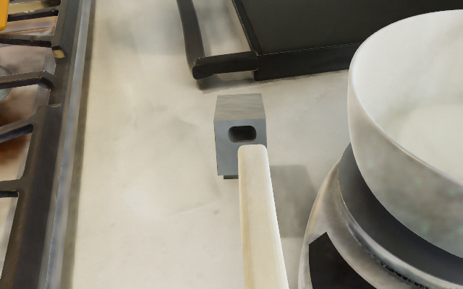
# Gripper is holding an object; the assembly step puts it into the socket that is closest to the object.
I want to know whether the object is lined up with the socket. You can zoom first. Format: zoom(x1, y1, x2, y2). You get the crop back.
zoom(190, 110, 300, 220)
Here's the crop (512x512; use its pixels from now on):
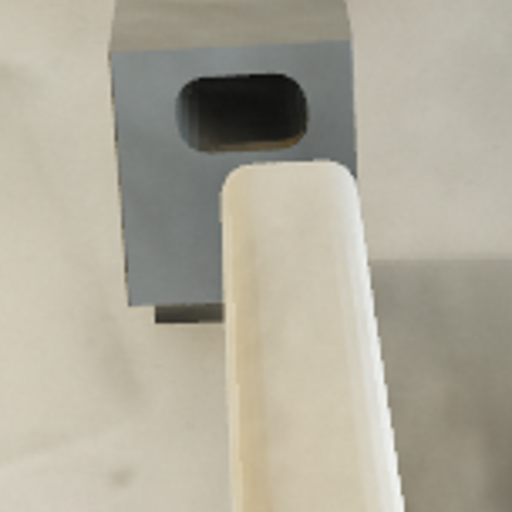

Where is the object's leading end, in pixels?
(287, 183)

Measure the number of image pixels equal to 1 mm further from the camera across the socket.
7.7

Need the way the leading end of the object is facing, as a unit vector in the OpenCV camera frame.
[-0.01, -0.50, 0.86]

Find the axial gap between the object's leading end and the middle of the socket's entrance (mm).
23.9 mm

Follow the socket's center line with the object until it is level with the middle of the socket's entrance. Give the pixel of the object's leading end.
(281, 111)

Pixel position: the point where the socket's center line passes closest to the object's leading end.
(244, 185)

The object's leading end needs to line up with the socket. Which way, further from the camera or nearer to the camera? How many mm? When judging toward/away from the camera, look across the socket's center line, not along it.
0.0 mm

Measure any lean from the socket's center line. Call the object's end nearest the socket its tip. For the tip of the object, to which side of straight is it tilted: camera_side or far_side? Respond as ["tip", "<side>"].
["tip", "camera_side"]

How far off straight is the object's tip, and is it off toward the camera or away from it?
9.2°, toward the camera

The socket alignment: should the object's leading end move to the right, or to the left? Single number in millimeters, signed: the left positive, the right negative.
4.9

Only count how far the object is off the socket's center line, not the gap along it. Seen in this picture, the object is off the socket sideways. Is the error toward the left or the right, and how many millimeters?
Toward the right, 4.9 mm
